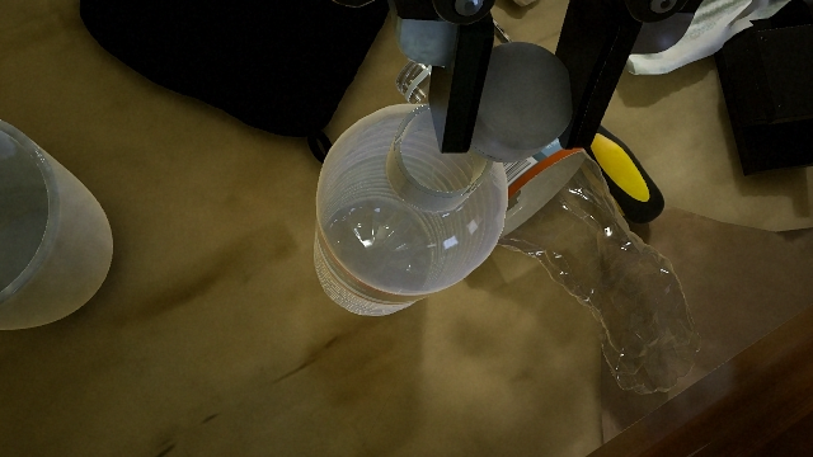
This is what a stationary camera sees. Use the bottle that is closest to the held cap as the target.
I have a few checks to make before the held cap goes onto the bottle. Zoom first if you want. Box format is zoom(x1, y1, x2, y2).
zoom(340, 0, 680, 340)
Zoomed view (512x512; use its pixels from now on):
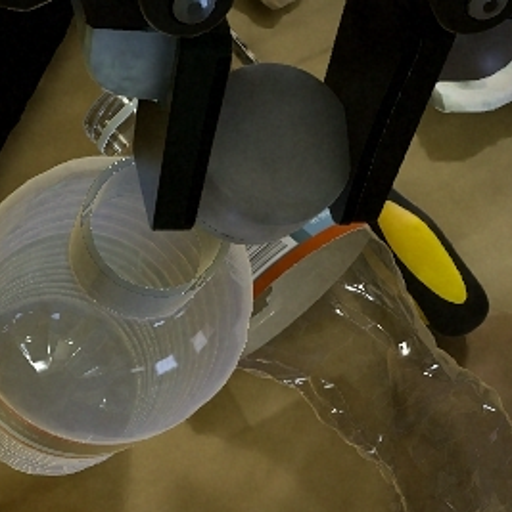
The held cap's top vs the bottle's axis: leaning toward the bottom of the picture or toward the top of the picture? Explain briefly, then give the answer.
Leading end at (247, 169)
10 mm back along its center line: (265, 151)
If it were straight, that would be at (266, 146)
The difference has a component of 5.5 px toward the bottom of the picture
At about 5.94 px/mm, that's 5.5 / 5.94 = 0.9 mm
Its top leans asin(0.9 / 10) = 5° that way, so its leading end points toward the top of the picture
Answer: Down
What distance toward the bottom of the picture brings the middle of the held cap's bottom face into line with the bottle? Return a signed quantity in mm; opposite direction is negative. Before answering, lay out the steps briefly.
Leading end at (247, 169), bottle at (158, 223)
Gap along the axis ≈ 3.5 mm
Pushed straight on, it lands at (241, 177)
Its miss has a component of 50.4 px toward the top of the picture
Scale that way ≈ 5.58 px/mm
Offset = 50.4 / 5.58 = 9.0 mm
Answer: 9.0
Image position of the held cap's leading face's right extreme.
(323, 173)
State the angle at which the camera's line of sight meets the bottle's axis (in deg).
22
